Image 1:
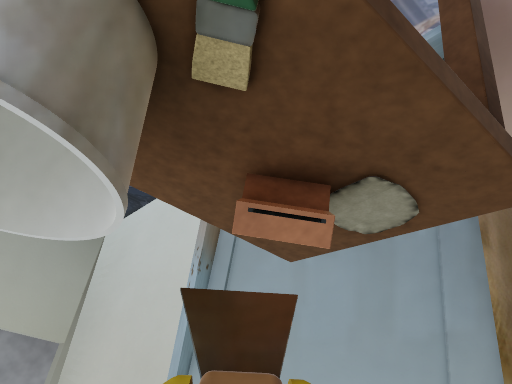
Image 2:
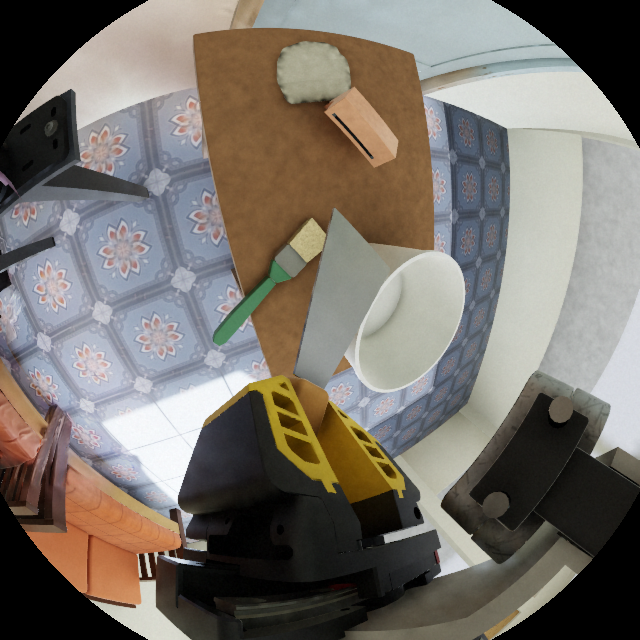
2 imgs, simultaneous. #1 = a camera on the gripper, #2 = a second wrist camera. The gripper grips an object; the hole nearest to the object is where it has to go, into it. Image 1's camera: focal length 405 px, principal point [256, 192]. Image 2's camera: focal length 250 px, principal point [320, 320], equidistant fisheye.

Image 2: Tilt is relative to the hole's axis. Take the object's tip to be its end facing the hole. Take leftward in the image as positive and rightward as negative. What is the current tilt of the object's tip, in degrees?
-5°

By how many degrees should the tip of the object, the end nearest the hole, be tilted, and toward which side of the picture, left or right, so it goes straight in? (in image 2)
5° to the left

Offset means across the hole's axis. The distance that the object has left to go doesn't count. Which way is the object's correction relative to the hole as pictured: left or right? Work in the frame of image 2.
Left

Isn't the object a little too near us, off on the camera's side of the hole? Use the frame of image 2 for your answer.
Yes

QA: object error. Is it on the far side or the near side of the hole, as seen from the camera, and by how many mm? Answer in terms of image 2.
Near side, 11.0 mm

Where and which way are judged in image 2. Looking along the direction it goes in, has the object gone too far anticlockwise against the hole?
Yes

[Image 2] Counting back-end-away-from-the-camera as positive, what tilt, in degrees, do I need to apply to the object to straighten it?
3 degrees

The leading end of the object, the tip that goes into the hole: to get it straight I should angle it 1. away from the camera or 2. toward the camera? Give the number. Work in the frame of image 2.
2
